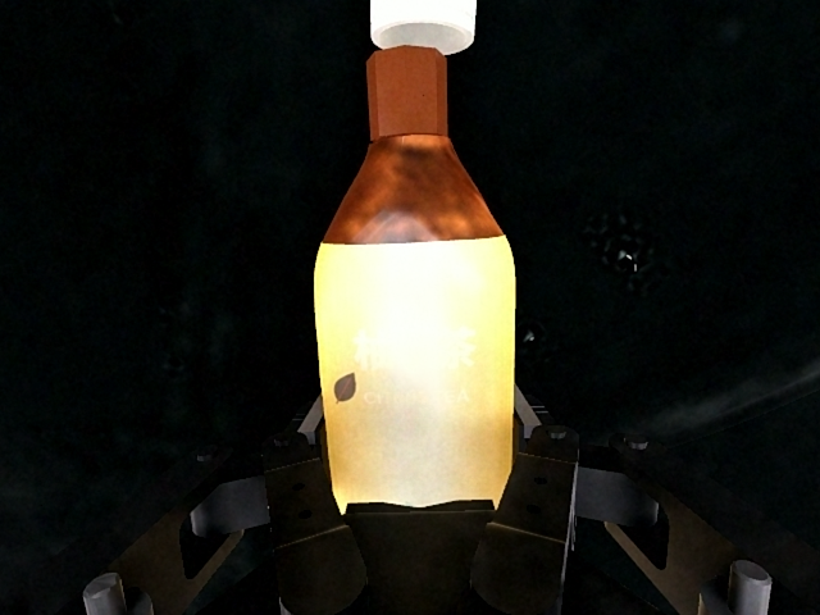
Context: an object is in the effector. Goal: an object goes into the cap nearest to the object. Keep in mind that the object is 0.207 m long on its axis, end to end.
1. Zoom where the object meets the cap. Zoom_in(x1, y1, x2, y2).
zoom_in(210, 0, 570, 360)
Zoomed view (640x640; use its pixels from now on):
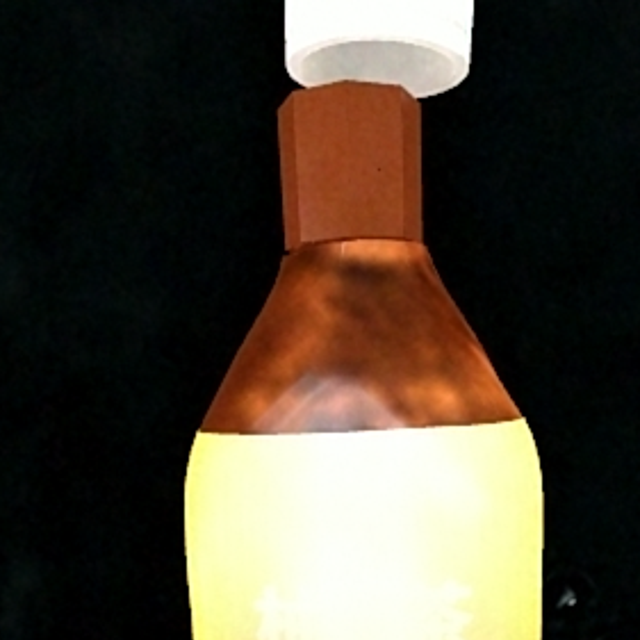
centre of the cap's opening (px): (377, 71)
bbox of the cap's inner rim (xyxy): [299, 40, 454, 97]
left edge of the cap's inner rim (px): (299, 69)
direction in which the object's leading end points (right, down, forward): [-0.04, -0.97, -0.25]
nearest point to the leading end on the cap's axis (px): (376, 103)
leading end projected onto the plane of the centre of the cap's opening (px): (349, 75)

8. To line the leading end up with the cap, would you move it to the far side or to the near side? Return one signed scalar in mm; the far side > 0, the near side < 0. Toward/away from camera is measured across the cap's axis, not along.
-2

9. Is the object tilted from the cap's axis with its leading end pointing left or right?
left

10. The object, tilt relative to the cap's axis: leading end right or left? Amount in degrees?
left, 4 degrees

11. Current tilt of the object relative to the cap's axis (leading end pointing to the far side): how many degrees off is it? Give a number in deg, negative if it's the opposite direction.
+1

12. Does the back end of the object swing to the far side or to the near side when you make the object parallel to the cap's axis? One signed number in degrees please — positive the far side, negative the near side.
+1

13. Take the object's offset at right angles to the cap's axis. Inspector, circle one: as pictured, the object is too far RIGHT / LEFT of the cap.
Left
